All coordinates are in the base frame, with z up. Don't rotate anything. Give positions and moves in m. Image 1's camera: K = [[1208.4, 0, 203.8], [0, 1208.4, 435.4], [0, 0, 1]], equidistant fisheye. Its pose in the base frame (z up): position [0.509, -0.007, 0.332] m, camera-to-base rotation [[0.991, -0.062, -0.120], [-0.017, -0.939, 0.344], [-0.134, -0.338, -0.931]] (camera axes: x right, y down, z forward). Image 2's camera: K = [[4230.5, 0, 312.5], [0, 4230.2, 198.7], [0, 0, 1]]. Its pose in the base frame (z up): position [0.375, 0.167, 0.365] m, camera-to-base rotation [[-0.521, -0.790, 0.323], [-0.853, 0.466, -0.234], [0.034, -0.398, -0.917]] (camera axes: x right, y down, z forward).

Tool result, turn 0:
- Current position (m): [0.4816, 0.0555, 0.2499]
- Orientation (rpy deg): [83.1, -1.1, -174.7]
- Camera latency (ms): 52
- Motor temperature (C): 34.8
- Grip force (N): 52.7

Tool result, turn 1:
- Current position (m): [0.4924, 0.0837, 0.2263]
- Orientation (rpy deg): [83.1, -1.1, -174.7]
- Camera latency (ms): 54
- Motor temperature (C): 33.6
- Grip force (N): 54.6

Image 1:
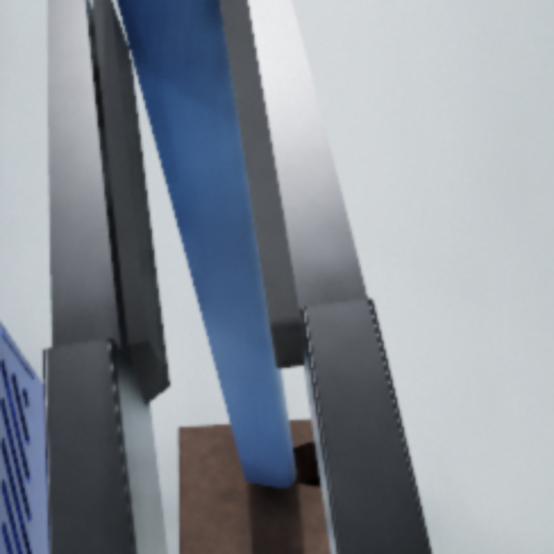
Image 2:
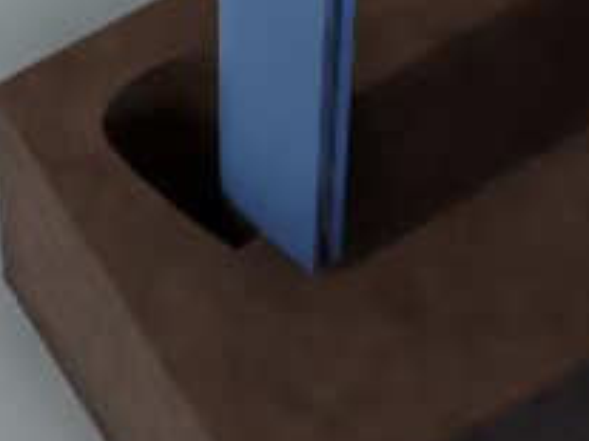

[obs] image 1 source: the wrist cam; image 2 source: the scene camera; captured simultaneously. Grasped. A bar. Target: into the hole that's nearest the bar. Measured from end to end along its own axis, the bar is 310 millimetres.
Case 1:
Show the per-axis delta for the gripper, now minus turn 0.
[0.0108, 0.0282, -0.0236]

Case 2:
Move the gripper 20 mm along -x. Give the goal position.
[0.4724, 0.0837, 0.2263]
